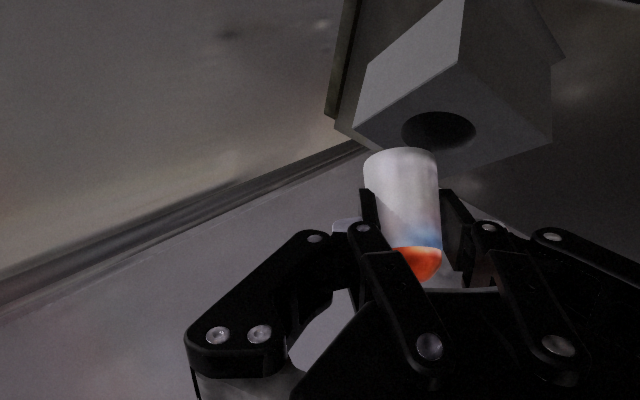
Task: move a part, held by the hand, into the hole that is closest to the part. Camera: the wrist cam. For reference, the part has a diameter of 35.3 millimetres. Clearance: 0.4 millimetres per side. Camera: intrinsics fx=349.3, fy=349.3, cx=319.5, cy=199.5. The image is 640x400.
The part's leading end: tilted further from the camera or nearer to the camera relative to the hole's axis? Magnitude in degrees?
5.1 degrees nearer

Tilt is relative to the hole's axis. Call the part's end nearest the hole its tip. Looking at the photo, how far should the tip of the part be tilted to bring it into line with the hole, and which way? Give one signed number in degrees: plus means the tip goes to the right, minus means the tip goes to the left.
13.3°

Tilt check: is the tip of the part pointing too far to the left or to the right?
left

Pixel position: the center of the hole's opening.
[437, 135]

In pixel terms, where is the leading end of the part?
[398, 163]

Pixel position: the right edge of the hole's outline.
[475, 139]

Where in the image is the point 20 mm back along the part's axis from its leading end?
[402, 201]

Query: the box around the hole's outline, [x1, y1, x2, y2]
[400, 111, 476, 155]

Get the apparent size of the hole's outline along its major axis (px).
76

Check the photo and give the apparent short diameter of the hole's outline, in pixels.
44

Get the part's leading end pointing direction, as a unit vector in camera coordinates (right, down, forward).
[0.00, -0.93, 0.36]

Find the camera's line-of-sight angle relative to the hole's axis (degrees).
53.6

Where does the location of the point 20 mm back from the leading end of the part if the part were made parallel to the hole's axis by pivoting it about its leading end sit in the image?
[392, 199]

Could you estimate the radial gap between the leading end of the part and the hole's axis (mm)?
16
